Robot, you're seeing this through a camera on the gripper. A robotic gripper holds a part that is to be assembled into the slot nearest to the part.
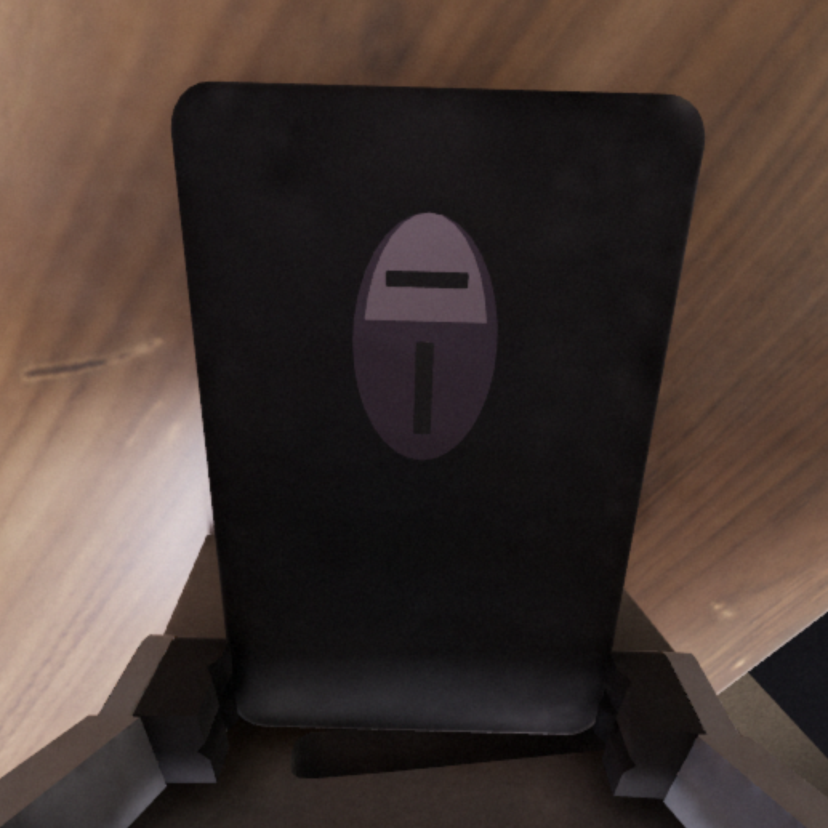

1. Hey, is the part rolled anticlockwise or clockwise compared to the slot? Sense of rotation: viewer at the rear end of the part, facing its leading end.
clockwise
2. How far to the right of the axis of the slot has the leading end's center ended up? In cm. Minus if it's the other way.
-1.21
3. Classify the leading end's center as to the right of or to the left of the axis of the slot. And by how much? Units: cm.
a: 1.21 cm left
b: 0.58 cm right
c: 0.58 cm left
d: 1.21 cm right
a
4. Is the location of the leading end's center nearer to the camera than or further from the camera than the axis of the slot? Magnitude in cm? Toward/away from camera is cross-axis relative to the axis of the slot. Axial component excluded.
nearer, 0.35 cm
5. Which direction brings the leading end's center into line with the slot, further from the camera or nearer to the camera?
further
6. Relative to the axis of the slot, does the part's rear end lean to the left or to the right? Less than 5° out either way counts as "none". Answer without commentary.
none
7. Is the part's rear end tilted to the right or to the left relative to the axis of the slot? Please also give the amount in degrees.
left, 1°
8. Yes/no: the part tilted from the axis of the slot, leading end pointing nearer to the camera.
yes
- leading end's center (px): (416, 726)
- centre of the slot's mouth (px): (479, 738)
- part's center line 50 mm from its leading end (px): (425, 471)
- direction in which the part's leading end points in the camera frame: [-0.02, 0.94, 0.34]
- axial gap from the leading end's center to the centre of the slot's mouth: 0.58 cm
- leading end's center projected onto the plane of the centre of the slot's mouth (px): (415, 746)
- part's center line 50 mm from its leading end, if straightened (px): (425, 485)
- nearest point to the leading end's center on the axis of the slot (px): (481, 718)
